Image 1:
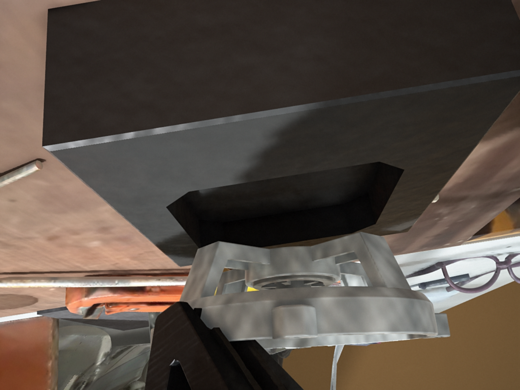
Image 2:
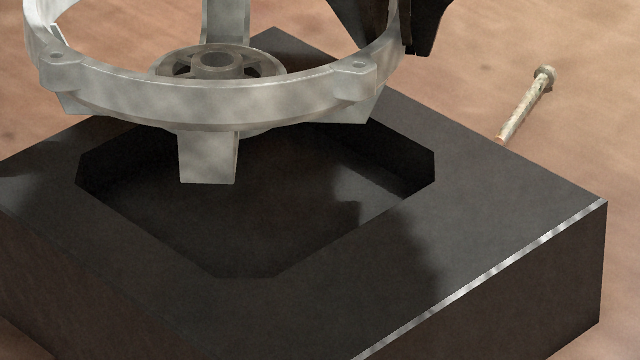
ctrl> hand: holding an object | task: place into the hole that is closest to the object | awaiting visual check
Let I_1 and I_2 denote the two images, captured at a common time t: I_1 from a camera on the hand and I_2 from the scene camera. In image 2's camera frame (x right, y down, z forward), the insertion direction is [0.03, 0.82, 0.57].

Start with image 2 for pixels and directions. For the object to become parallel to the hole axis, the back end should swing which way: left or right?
left
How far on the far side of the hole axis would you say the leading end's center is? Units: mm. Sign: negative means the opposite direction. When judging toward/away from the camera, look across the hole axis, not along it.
10.4
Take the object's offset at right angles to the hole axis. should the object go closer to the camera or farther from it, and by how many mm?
closer to the camera, 10.4 mm
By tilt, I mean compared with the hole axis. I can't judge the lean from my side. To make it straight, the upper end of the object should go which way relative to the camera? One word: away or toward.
toward
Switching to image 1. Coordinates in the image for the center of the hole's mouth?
(286, 216)
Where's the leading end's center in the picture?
(291, 257)
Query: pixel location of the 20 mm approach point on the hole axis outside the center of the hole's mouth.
(296, 275)
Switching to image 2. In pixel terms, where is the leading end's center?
(217, 107)
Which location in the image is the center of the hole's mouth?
(255, 167)
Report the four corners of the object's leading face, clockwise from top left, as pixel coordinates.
(42, 102), (227, 30), (392, 113), (205, 198)
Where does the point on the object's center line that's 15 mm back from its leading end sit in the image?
(217, 50)
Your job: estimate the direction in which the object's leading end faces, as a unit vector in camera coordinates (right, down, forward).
[-0.03, 0.86, 0.51]
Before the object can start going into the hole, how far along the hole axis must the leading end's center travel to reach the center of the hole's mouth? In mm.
10.8 mm
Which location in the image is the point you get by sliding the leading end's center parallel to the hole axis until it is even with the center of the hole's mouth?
(219, 145)
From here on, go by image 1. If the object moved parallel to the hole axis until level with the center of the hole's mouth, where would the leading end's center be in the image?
(286, 228)
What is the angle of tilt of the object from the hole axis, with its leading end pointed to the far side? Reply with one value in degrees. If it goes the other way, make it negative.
-1
